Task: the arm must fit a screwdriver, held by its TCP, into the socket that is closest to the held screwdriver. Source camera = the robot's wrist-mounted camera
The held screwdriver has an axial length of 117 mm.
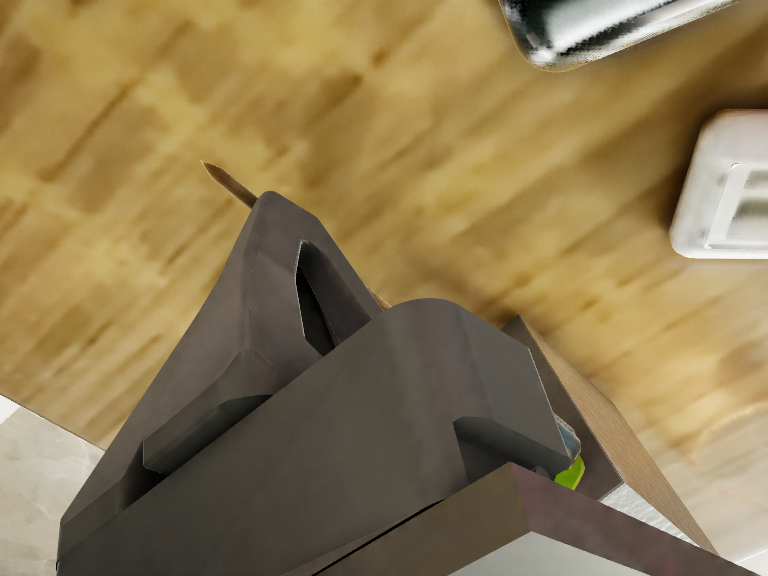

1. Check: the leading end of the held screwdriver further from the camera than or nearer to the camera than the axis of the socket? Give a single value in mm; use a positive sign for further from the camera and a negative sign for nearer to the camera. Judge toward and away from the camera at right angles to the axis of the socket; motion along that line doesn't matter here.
-1.0
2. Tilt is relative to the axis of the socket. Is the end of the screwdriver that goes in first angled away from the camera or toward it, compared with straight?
toward
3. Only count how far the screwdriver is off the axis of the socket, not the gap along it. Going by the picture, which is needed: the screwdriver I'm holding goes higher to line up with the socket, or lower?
lower
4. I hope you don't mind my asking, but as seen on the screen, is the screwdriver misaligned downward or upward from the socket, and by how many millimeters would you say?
Upward, 6.7 mm
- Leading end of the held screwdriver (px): [565, 456]
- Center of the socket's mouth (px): [548, 476]
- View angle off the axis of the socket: 44°
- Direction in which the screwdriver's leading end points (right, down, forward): [0.71, 0.58, 0.41]
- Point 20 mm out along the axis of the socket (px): [501, 439]
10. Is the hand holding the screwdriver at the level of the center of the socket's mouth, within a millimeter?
Yes
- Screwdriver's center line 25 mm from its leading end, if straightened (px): [507, 408]
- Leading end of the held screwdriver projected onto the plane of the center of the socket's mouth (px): [566, 457]
